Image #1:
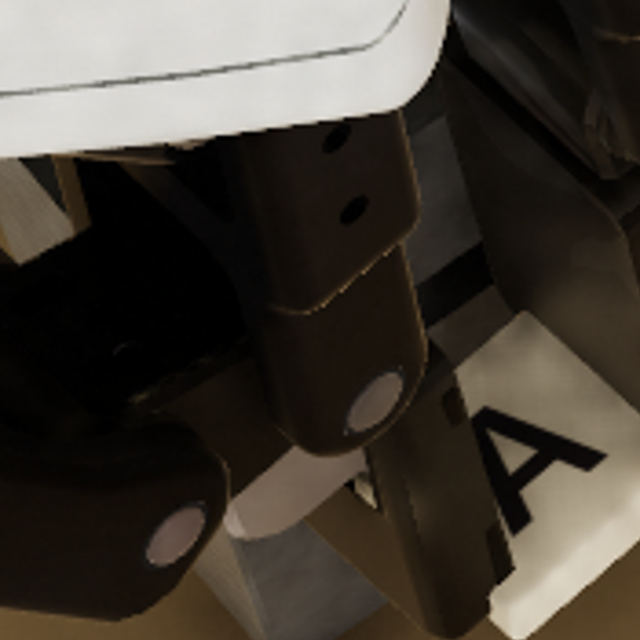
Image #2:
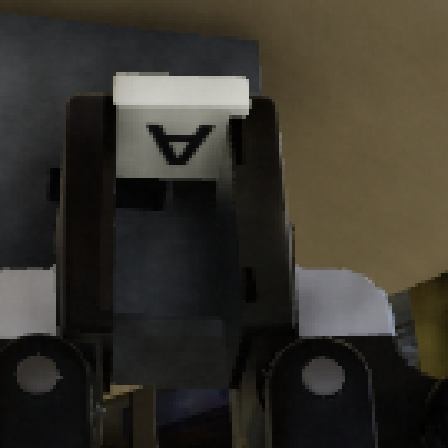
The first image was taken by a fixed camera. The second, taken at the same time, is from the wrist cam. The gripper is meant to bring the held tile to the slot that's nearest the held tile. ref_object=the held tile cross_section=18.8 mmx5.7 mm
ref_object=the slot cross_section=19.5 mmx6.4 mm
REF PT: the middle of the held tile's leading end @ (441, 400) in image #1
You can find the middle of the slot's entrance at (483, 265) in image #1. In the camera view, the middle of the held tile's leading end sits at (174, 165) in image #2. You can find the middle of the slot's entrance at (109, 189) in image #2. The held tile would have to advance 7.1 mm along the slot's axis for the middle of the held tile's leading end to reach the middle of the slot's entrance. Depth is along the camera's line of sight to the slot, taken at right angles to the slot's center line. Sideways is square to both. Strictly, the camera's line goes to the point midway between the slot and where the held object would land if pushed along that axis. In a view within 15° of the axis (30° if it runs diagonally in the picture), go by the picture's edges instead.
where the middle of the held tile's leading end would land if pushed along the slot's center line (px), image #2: (167, 189)
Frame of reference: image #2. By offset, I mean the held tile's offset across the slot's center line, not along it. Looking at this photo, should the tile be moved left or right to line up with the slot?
It should be moved left.
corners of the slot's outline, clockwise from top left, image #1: (373, 315), (580, 172), (592, 215), (386, 357)
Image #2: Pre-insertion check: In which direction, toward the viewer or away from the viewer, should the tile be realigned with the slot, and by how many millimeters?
Toward the viewer, 2.7 mm
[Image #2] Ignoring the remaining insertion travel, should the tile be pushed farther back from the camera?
No.
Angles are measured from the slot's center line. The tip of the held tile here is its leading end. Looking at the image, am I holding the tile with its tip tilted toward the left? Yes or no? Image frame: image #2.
No
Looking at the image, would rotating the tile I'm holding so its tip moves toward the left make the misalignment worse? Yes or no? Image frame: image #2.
No
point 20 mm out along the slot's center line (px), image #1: (635, 440)
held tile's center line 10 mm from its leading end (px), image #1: (528, 479)
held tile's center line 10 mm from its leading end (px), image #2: (178, 126)
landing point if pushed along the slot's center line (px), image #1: (388, 338)
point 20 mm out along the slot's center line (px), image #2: (125, 114)
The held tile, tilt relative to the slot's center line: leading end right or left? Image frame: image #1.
left
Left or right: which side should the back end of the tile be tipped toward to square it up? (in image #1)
Left
